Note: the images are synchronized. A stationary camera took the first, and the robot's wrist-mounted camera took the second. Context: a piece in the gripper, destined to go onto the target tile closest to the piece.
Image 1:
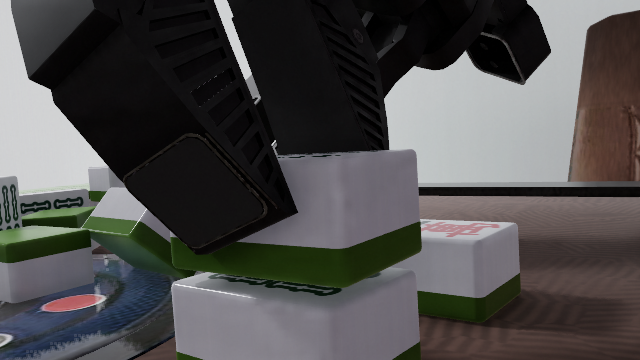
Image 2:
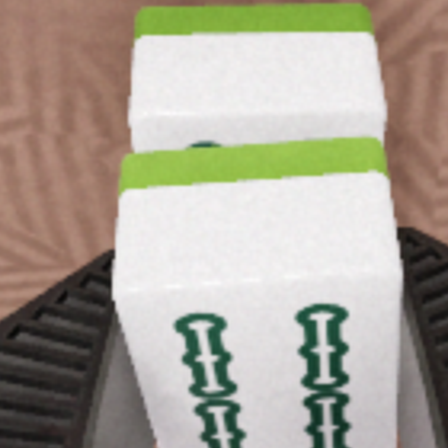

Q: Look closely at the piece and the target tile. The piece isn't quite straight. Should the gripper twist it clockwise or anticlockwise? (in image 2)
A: clockwise

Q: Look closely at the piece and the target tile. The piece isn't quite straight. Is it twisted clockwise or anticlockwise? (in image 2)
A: anticlockwise

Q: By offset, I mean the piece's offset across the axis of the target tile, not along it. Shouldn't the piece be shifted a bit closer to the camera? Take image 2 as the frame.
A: Yes

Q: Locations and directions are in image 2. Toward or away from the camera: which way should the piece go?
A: Toward the camera
